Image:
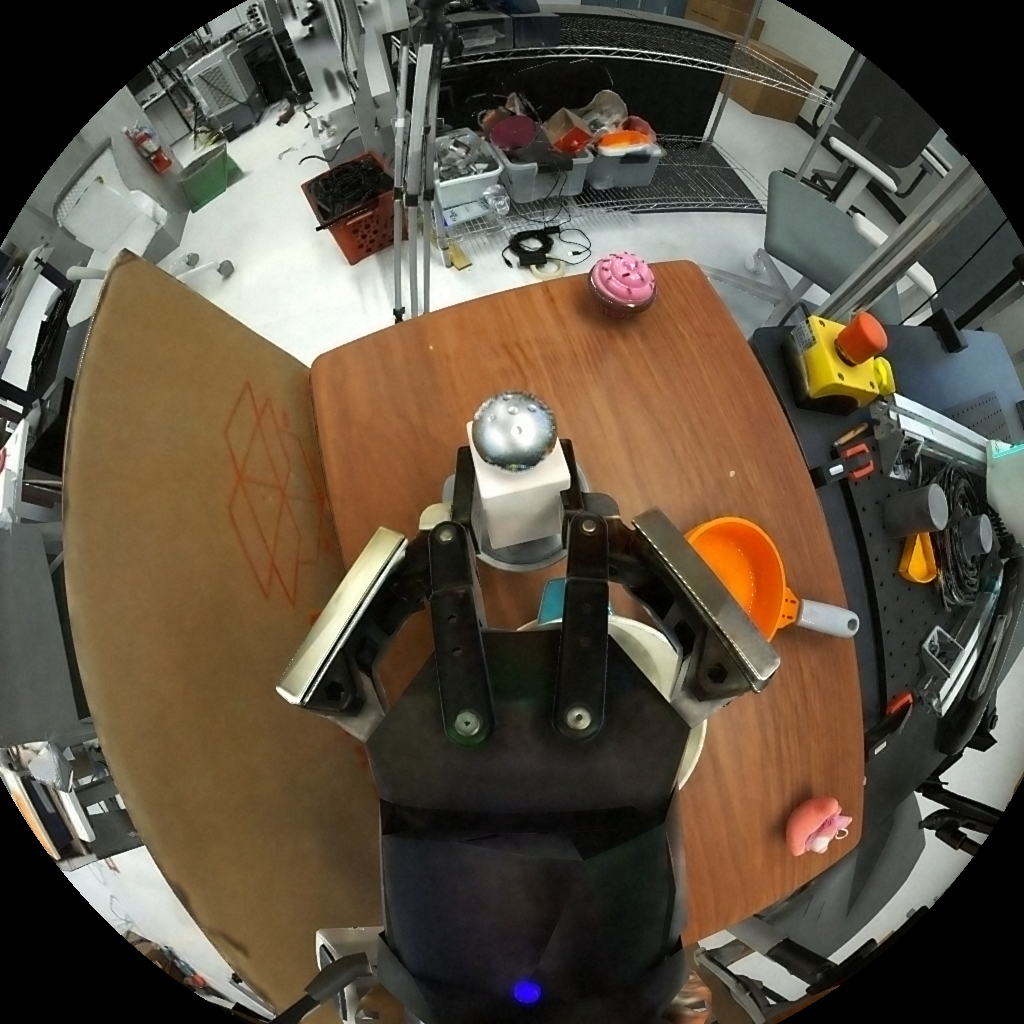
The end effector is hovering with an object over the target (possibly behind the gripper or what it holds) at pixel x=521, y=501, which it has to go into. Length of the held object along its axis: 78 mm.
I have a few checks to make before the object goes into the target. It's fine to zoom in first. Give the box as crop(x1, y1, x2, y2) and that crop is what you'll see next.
crop(400, 340, 660, 600)
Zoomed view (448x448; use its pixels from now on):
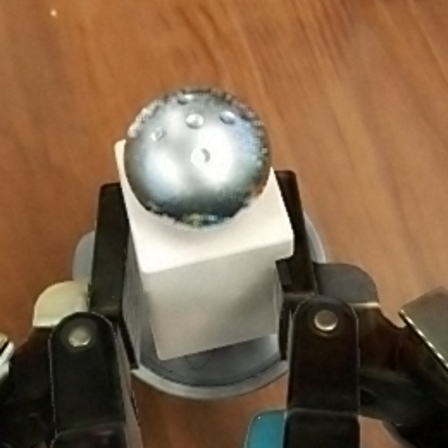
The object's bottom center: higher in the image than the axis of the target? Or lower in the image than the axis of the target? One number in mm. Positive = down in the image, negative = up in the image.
2.7
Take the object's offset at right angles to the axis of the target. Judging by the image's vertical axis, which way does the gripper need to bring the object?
Up
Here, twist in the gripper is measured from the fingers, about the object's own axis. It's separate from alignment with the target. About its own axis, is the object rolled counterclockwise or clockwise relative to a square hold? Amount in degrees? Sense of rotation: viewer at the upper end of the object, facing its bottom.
10.2° counterclockwise
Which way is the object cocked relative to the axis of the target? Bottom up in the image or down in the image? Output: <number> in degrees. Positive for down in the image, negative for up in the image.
8.7
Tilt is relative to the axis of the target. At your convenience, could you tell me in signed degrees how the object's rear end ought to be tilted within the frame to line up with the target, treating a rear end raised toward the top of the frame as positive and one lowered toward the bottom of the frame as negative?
-8.7°
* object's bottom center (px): (209, 284)
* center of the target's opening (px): (209, 277)
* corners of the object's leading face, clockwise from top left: (132, 240), (256, 211), (291, 331), (159, 362)
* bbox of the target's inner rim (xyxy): [102, 176, 317, 385]
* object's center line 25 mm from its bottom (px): (206, 249)
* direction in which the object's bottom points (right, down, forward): [0.06, 0.31, 0.95]
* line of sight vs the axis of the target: 11.1°
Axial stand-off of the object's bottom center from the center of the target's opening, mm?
Hard to tell from nearly end-on: about 0 to 17 mm. A look from the side would help.
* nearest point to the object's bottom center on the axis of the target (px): (209, 274)
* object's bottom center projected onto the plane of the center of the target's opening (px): (209, 287)
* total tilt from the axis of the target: 8.9°
